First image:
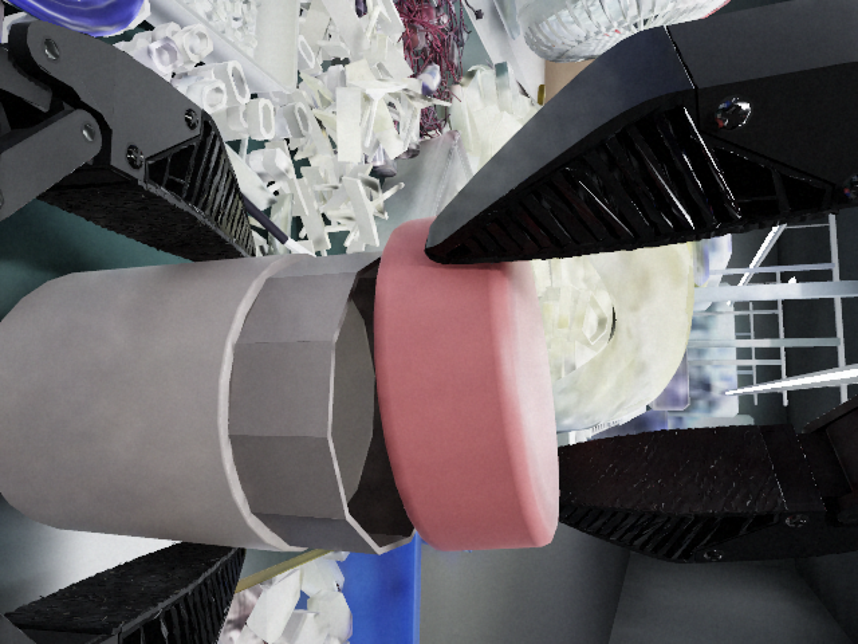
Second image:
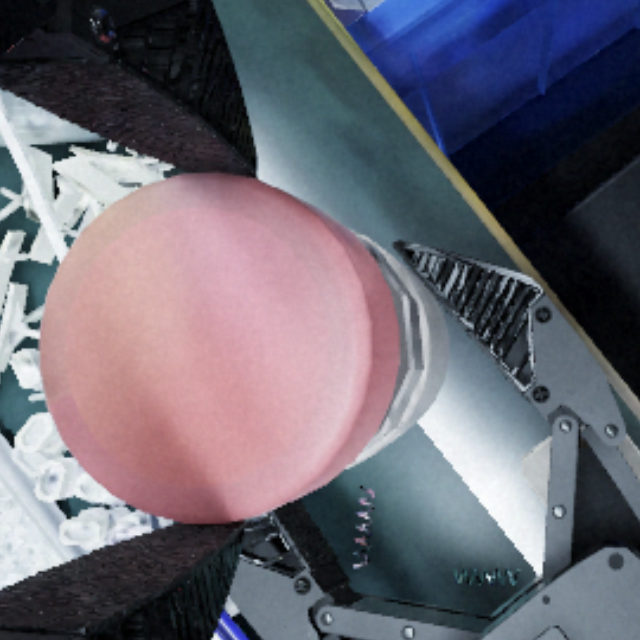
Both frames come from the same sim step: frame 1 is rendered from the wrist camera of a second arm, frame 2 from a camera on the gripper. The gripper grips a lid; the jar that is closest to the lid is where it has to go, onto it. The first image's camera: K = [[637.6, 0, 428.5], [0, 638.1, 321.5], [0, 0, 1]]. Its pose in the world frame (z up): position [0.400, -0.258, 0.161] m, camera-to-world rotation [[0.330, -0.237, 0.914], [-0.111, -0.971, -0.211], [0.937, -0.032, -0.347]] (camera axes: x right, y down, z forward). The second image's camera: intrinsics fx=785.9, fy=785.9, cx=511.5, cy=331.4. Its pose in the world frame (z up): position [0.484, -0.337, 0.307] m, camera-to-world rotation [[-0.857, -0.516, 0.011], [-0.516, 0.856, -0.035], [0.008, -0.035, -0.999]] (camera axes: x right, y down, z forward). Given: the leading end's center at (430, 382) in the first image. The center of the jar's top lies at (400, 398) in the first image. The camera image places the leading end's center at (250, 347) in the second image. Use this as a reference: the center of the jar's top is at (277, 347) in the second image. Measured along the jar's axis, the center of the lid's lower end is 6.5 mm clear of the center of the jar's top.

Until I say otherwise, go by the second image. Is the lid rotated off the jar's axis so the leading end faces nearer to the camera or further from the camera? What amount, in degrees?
Nearer, 8°
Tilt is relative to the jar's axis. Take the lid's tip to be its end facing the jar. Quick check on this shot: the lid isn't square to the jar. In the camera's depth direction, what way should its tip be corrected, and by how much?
Away from the camera, 8°
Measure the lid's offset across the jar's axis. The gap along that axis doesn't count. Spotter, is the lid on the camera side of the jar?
No
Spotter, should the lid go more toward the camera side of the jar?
Yes
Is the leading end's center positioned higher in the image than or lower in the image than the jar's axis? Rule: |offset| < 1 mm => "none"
none
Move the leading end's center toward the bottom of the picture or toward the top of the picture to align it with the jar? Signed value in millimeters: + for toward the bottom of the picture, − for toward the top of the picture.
-0.5
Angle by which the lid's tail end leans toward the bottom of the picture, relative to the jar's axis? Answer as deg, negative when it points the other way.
1
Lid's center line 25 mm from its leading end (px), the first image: (530, 370)
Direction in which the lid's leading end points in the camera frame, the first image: [-0.96, 0.14, 0.25]
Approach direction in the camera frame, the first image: [-0.94, 0.03, 0.35]
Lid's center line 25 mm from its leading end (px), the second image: (198, 347)
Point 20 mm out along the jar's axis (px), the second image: (253, 345)
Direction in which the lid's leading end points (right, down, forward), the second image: [0.13, 0.03, 0.99]
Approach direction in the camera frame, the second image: [-0.01, 0.04, 1.00]
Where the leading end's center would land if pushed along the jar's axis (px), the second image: (258, 348)
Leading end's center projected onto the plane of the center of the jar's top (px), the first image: (405, 382)
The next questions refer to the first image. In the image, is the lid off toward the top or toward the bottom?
Top
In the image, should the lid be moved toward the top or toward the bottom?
Bottom
